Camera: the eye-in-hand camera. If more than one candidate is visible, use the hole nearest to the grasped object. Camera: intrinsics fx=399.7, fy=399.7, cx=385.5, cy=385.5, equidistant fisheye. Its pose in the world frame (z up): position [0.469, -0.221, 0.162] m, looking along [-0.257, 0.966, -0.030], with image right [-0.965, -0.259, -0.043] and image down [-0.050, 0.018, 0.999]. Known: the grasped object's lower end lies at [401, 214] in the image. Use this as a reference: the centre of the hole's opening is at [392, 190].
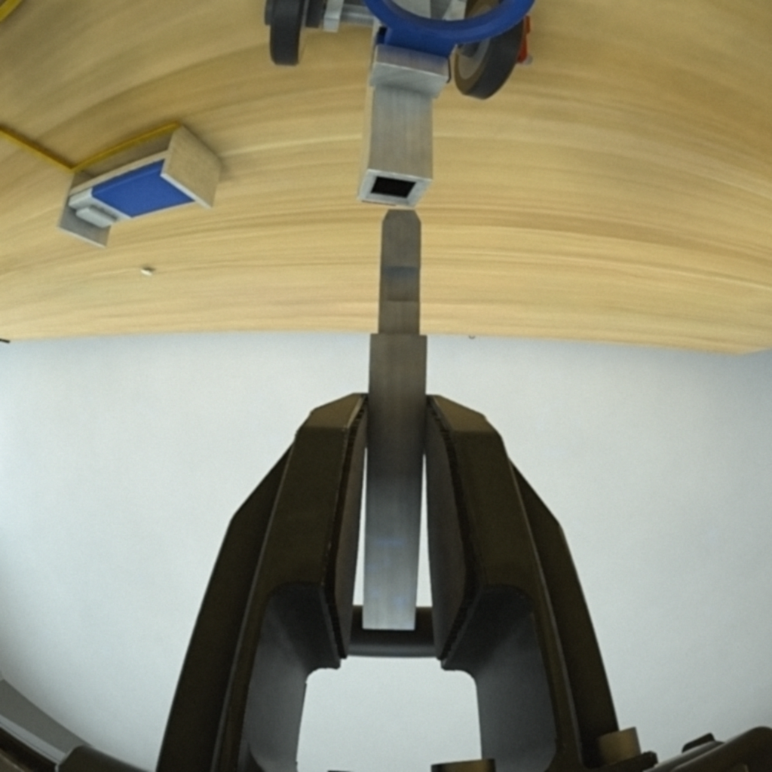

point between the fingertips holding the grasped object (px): [396, 402]
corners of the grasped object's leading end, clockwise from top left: [385, 207], [417, 208], [415, 221], [386, 220]
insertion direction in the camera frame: [0.04, -1.00, 0.03]
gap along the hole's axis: 5 mm
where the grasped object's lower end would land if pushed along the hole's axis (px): [401, 196]
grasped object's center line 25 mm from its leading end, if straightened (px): [397, 314]
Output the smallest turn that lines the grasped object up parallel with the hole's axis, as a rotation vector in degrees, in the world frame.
[0, 1, 0]
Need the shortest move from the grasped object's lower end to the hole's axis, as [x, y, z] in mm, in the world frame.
[3.0, -2.4, 0.0]
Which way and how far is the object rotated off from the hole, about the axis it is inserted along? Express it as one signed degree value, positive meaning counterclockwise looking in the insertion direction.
+13°
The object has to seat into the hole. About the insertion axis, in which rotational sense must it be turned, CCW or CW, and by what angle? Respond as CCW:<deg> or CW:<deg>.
CW:13
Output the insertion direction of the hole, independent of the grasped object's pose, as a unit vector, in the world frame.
[0.00, 0.00, -1.00]
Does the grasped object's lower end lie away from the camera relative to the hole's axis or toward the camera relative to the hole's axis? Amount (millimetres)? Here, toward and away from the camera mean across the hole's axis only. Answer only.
3 mm away
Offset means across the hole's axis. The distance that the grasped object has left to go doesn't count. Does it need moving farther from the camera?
No.
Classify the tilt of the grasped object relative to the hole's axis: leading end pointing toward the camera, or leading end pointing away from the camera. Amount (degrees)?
0°
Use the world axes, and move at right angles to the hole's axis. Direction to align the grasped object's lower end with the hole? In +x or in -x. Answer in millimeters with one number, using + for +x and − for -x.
+3
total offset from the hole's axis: 4 mm
